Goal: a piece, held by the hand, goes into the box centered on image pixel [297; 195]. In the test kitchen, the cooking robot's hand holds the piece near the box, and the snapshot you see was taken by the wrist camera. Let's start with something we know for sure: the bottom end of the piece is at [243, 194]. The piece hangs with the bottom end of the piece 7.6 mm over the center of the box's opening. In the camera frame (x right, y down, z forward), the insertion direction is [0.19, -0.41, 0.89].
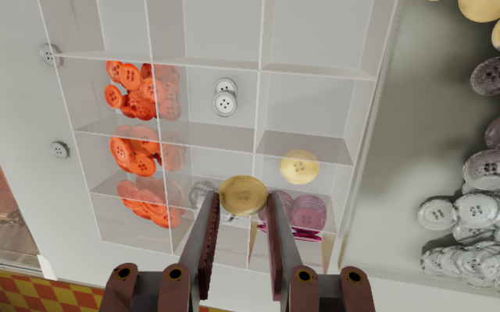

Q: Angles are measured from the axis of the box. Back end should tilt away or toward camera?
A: toward
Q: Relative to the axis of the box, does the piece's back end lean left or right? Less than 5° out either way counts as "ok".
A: right
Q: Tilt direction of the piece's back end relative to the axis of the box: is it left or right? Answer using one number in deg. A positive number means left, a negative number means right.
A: -9
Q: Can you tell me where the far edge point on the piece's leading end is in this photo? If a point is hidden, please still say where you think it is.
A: [240, 213]
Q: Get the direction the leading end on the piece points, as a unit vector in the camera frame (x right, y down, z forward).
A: [0.05, -0.49, 0.87]
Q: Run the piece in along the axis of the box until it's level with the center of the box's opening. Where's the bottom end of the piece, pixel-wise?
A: [245, 187]
